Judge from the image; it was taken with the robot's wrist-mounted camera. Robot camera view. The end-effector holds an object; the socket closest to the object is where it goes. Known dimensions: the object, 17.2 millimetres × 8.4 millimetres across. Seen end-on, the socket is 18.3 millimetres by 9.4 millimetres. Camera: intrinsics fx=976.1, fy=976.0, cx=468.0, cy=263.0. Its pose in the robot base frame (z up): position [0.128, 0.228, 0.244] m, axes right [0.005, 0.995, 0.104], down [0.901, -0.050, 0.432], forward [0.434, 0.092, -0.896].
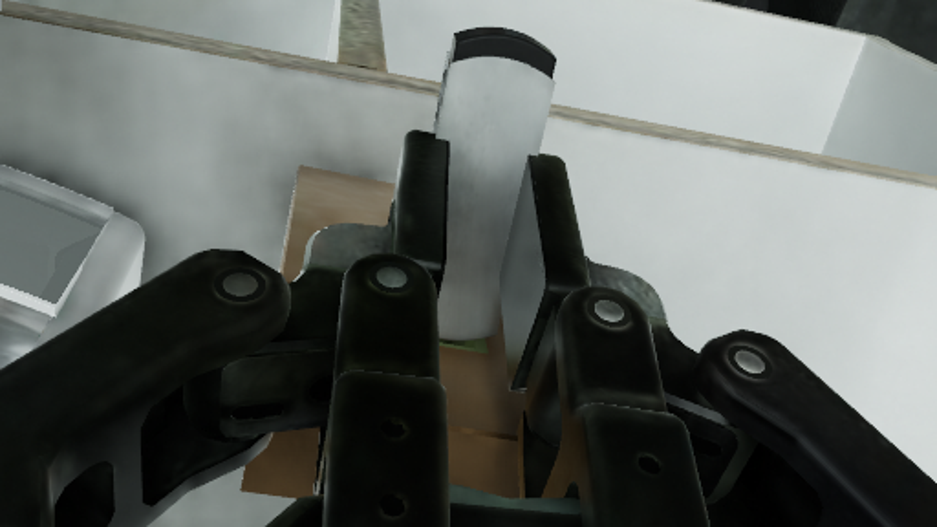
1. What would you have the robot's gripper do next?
Swing the object's back end 3 degrees right, pivoting on its leading end. Move the object 3.9 mm left and 2.1 mm farther from the camera. Then push it straight in.

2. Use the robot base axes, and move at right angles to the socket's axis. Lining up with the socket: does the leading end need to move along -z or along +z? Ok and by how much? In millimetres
2.9 mm -z

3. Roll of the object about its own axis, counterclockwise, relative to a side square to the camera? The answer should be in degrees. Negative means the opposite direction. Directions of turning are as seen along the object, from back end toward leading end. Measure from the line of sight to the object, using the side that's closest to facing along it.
9

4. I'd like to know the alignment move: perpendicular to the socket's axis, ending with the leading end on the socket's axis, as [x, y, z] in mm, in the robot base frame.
[-0.8, -3.3, -2.9]

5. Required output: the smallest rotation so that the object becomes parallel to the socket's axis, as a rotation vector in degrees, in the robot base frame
[0, 1, -3]

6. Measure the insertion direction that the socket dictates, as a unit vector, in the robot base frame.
[0.97, -0.25, 0.00]

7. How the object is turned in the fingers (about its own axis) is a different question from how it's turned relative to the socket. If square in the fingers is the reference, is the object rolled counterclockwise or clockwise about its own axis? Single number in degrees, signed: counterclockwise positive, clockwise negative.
1

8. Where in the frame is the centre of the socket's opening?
[425, 327]

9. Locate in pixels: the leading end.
[444, 336]

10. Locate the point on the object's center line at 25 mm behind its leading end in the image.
[471, 210]

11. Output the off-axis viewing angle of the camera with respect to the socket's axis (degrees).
62

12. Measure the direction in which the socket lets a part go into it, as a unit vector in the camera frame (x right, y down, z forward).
[-0.24, 0.88, 0.40]

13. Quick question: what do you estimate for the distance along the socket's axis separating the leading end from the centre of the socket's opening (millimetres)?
0.4

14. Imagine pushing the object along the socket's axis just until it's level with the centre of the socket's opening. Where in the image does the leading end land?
[444, 338]

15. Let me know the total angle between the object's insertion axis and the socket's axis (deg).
3
